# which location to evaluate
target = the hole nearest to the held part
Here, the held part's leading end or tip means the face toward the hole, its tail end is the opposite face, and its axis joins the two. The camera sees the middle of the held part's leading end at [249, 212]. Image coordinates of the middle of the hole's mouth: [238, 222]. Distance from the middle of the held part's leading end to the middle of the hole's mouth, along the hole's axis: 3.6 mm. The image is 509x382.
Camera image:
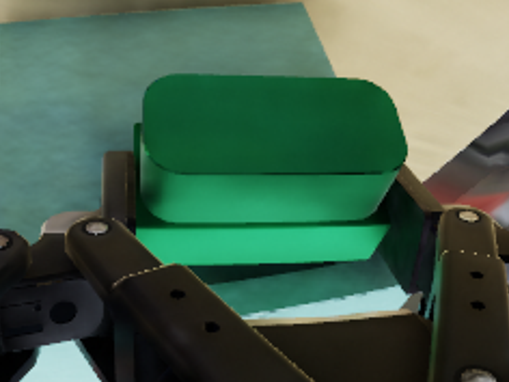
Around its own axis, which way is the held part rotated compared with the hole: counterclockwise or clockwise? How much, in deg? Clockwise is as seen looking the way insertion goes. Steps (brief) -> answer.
Across its leading end, its midline runs from [132, 211] to [359, 209]
Matched to the hole, that would run from [133, 225] to [355, 197]
So it's rolled about 8° clockwise
So: 8° clockwise
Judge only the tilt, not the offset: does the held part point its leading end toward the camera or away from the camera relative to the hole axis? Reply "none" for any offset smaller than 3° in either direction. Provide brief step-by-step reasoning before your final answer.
Leading end at [249, 212]
30 mm back along its center line: [270, 146]
If it were straight, that would be at [268, 145]
The difference has a component of 1.0 px toward the camera
At about 3.37 px/mm, that's 1.0 / 3.37 = 0.3 mm
Its tail end leans asin(0.3 / 30) = 1° that way, so its leading end points away from the camera
So: none
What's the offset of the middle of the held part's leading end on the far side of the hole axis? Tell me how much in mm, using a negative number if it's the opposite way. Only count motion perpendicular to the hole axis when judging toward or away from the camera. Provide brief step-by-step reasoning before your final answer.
Leading end at [249, 212], hole at [238, 222]
Gap along the axis ≈ 3.6 mm
Pushed straight in, it lands at [247, 218]
Its miss has a component of 6.0 px away from the camera
Scale that way ≈ 3.11 px/mm
Offset = 6.0 / 3.11 = 1.9 mm
So: +1.9
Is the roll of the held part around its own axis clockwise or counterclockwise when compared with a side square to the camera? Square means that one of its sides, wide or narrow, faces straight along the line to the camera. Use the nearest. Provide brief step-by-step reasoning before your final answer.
Across its leading end, its midline runs from [132, 211] to [359, 209]
Square to the camera, that would run from [140, 176] to [360, 245]
So it's rolled about 21° counterclockwise
So: counterclockwise
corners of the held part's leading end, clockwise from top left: [132, 163], [349, 164], [370, 259], [132, 264]
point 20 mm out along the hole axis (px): [249, 182]
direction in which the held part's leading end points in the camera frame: [-0.08, 0.65, 0.75]
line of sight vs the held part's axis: 32°
